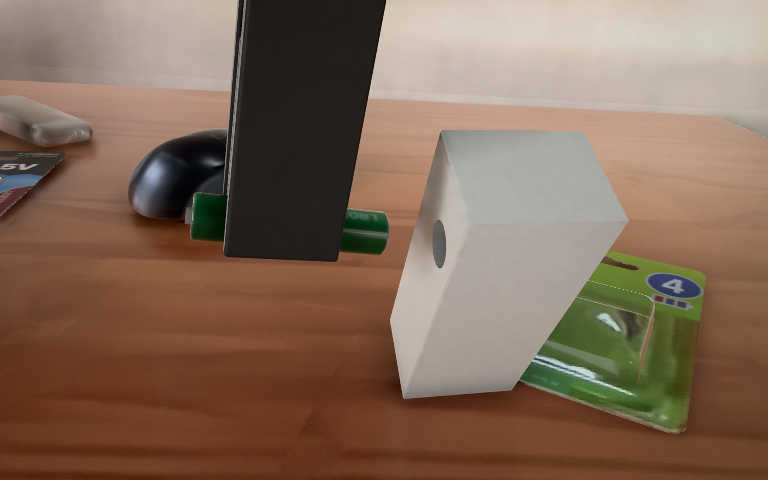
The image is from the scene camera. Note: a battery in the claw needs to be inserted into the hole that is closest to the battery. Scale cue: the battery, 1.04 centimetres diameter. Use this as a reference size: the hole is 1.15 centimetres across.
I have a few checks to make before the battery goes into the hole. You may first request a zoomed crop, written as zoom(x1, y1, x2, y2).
zoom(330, 150, 520, 340)
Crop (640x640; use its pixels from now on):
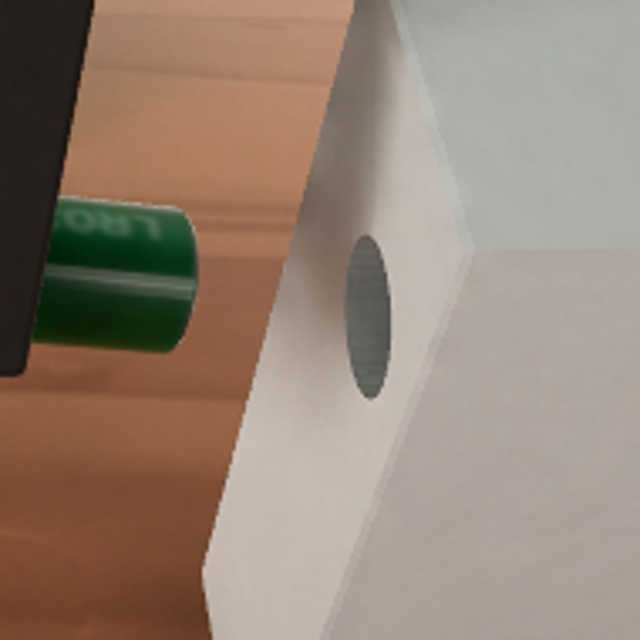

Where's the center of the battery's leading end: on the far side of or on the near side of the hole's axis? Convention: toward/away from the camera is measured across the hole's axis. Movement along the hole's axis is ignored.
Far side

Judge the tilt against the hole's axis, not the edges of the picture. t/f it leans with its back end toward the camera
true

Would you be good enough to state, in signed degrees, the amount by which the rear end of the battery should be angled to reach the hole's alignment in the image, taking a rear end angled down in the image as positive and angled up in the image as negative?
+6°
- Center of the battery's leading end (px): (176, 281)
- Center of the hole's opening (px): (367, 316)
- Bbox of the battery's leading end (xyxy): [152, 208, 201, 354]
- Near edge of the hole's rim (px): (391, 317)
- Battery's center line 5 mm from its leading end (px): (108, 275)
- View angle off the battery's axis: 71 degrees
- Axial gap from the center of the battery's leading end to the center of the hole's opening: 12.8 mm
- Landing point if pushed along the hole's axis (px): (351, 277)
